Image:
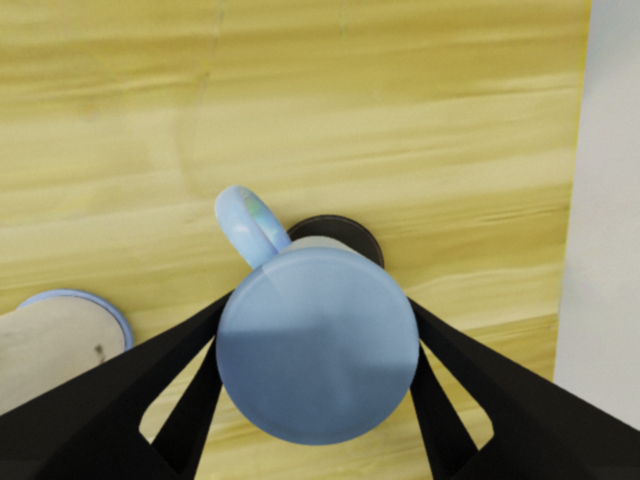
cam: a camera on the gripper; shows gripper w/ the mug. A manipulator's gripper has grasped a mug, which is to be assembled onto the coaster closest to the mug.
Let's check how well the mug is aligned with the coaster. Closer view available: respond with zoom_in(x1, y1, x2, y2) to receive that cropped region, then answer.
zoom_in(120, 130, 420, 430)
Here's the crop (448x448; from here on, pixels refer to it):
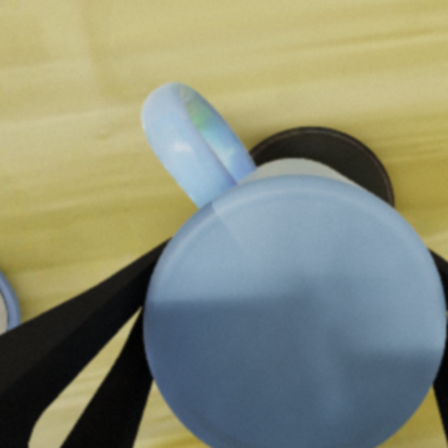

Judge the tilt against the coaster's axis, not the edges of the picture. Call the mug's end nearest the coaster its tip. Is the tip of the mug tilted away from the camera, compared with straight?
Yes

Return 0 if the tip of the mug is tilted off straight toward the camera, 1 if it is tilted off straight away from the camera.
1

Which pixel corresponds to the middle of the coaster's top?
[310, 214]

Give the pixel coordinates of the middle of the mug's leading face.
[293, 232]

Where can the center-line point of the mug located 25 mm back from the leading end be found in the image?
[294, 247]

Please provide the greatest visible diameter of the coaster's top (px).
176

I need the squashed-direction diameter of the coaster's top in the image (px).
165

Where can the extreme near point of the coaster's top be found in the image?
[286, 129]

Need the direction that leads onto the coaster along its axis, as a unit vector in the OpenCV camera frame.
[-0.09, -0.18, 0.98]

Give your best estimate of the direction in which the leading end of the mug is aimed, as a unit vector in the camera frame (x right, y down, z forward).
[-0.03, -0.06, 1.00]

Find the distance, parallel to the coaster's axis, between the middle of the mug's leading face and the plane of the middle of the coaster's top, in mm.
Can't tell exactly at this size: roughly 10 to 32 mm. A closer look would help.

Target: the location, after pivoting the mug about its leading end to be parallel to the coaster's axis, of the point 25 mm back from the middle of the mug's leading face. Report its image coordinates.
[297, 253]

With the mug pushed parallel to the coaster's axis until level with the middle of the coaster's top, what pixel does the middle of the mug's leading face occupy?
[290, 215]
